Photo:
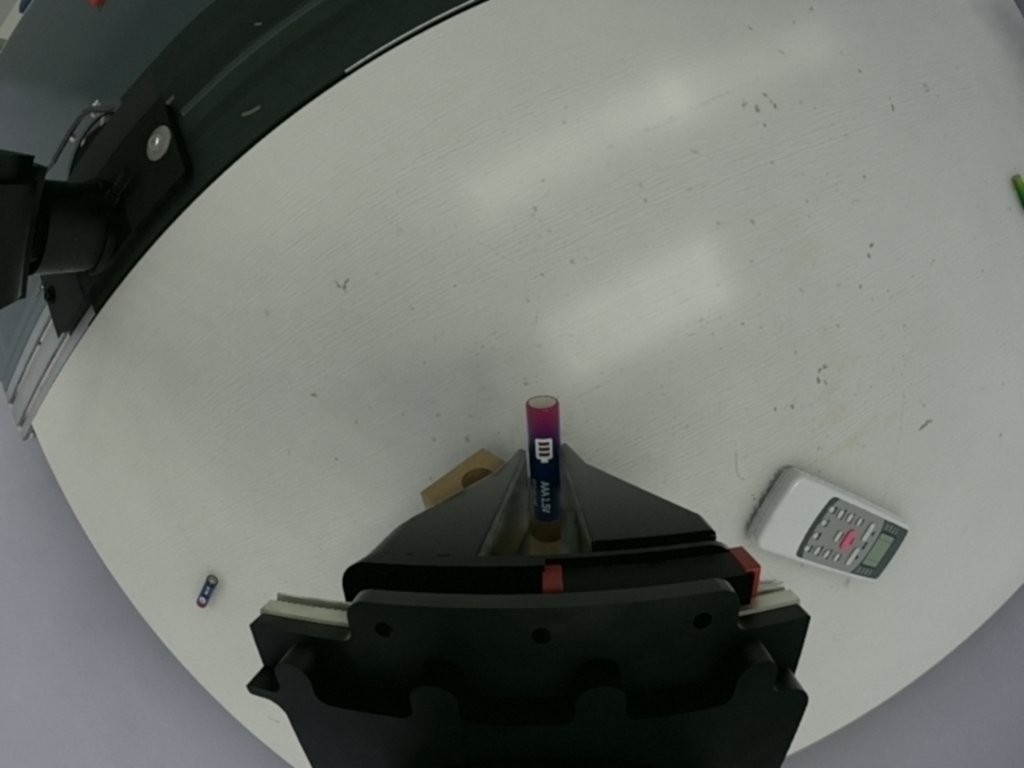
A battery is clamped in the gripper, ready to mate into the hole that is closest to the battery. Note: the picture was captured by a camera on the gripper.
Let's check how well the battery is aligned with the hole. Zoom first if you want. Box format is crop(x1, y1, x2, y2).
crop(500, 410, 660, 570)
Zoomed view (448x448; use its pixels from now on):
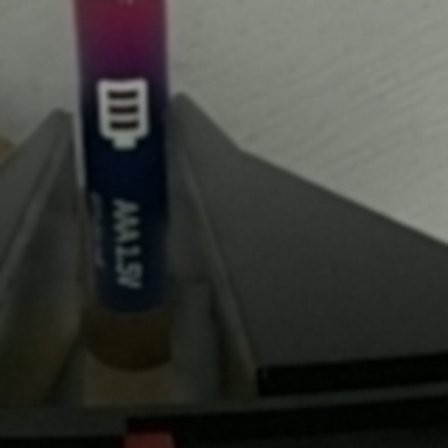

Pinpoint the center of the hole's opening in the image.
(135, 327)

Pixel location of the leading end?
(133, 296)

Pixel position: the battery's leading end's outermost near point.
(133, 323)

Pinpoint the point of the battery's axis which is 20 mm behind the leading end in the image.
(127, 166)

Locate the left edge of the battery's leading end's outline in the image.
(93, 298)

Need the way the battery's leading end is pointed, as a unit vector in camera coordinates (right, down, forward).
[0.08, 0.91, 0.41]

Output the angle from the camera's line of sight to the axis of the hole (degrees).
37.0

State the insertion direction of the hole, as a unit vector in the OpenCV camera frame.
[0.07, 0.82, 0.56]

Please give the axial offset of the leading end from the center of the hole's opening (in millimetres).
4.1

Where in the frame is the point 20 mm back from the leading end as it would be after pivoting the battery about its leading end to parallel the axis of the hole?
(130, 186)

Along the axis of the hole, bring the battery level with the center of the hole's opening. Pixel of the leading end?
(133, 317)

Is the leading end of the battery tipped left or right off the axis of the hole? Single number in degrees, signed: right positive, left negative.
0.7

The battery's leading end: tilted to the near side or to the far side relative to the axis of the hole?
near side

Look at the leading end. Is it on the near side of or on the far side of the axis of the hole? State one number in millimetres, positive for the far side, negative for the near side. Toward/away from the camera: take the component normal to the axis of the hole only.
1.7

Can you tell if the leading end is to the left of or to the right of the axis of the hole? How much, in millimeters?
0.1 mm left
